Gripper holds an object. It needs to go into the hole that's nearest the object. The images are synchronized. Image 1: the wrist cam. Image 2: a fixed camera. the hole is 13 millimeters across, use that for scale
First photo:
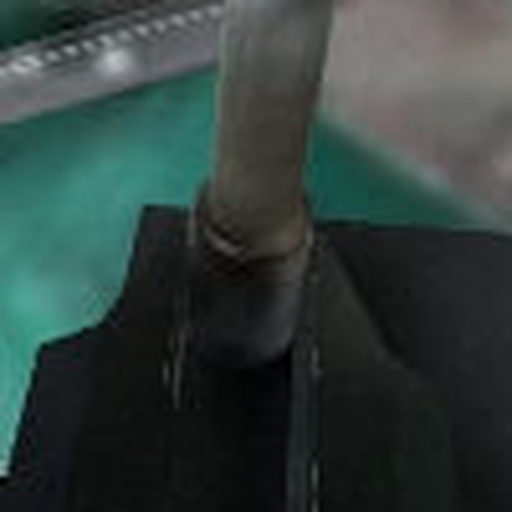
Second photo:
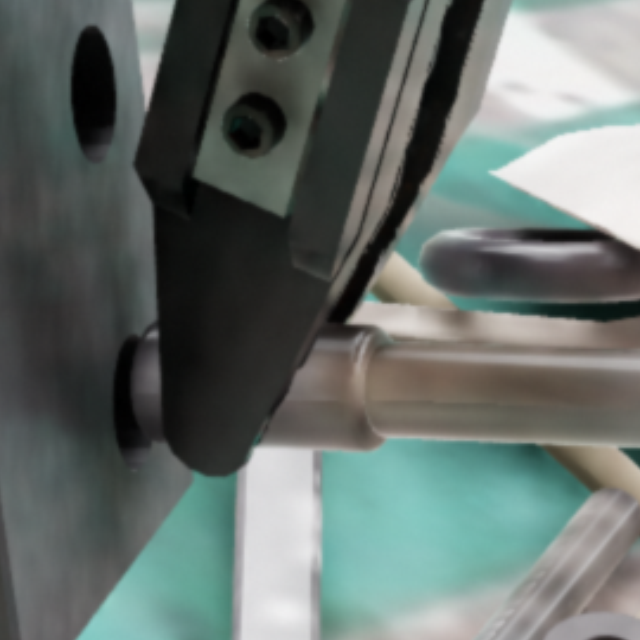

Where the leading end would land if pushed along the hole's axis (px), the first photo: [243, 333]
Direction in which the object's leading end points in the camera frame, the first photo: [-0.07, 0.58, 0.81]
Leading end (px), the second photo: [153, 380]
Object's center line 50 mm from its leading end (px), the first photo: [269, 23]
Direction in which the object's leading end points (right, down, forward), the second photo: [-0.92, -0.04, 0.39]
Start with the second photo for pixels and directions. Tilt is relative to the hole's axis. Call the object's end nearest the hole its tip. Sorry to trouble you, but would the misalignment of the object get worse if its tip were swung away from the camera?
Yes
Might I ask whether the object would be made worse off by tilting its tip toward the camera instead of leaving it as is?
No
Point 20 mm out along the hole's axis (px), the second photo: [337, 399]
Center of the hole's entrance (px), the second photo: [134, 402]
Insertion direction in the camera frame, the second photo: [-0.96, 0.02, 0.28]
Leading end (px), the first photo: [241, 323]
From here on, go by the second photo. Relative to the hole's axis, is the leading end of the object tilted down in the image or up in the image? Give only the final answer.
Up
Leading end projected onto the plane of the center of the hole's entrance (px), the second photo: [131, 380]
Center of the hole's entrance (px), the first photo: [245, 315]
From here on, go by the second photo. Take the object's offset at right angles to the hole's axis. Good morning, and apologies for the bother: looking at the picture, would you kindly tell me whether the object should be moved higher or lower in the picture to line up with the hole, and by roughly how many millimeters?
Lower, by 2.1 mm
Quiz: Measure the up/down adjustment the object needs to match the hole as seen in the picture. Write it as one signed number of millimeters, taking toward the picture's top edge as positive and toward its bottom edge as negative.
-2.1 mm
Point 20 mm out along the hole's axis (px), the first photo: [228, 213]
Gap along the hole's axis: 2.2 mm
